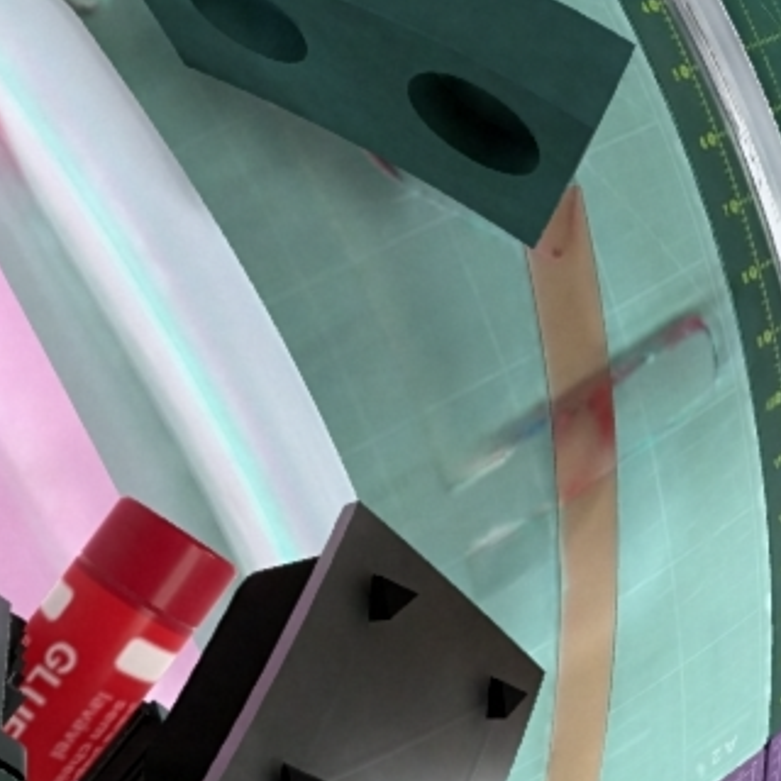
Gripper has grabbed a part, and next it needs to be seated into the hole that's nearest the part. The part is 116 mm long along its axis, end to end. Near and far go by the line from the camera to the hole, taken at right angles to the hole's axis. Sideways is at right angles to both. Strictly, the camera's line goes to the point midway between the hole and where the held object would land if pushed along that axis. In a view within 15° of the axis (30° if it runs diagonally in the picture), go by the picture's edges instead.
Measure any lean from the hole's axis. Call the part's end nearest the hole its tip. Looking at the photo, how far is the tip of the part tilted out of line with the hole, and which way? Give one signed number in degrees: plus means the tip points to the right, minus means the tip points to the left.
-2°

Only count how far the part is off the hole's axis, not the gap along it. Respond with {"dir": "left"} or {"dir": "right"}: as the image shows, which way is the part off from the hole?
{"dir": "left"}

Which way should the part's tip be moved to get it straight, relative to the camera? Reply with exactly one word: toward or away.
toward

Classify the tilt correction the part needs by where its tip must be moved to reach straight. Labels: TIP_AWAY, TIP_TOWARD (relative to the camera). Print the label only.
TIP_TOWARD
